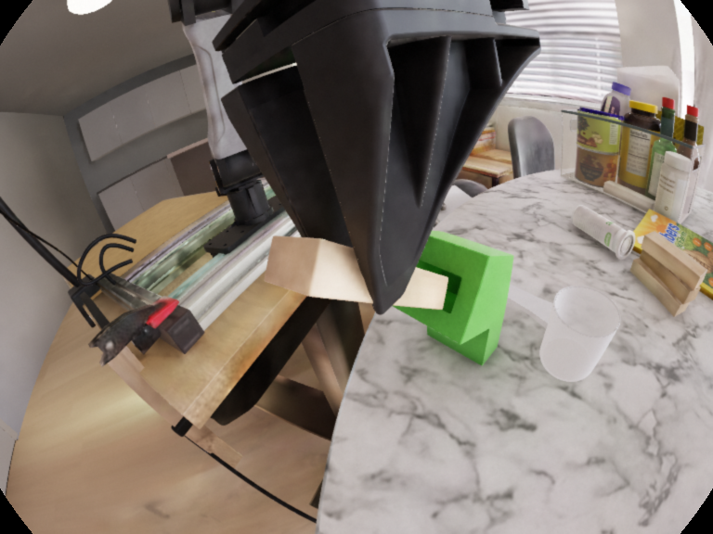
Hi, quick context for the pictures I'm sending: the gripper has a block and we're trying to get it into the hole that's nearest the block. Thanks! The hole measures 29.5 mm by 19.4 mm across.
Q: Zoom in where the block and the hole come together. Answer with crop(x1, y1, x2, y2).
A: crop(210, 190, 490, 470)
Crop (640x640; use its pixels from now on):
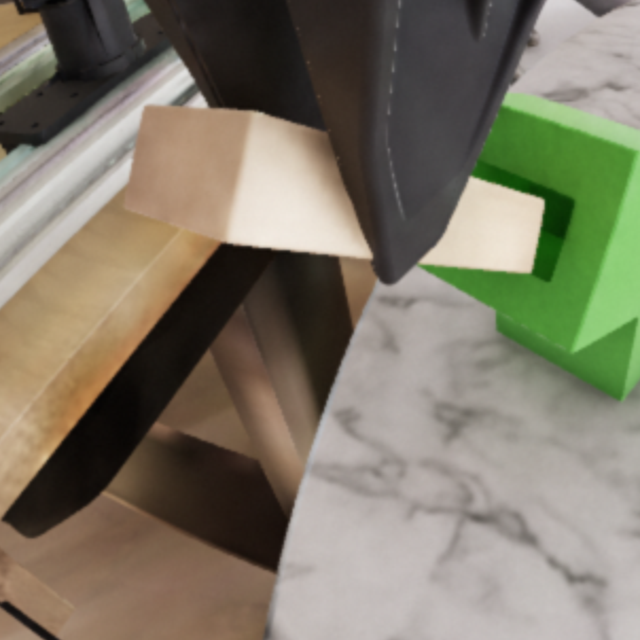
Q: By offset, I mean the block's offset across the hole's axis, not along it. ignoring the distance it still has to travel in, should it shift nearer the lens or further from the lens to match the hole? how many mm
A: further from the lens, 2 mm
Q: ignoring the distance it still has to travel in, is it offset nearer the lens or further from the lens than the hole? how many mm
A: nearer the lens, 2 mm
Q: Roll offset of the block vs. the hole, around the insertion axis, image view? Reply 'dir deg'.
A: ccw 12.6
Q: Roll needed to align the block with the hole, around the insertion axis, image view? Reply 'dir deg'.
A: cw 12.6
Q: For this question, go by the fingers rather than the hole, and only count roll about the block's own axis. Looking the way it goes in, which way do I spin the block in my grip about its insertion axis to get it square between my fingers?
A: Clockwise
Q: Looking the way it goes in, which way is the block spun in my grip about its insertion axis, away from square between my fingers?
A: Counterclockwise
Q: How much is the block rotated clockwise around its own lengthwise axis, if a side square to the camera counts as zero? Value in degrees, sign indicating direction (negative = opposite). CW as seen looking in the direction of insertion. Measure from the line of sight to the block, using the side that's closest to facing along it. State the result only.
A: -0.3
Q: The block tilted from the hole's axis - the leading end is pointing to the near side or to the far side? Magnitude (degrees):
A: 7.1 degrees to the far side
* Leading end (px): (486, 226)
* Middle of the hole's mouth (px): (508, 217)
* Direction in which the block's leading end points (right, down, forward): [0.67, 0.16, 0.72]
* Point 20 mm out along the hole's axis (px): (453, 226)
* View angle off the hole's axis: 33.6 degrees
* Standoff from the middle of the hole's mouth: 12 mm
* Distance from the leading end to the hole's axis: 2 mm
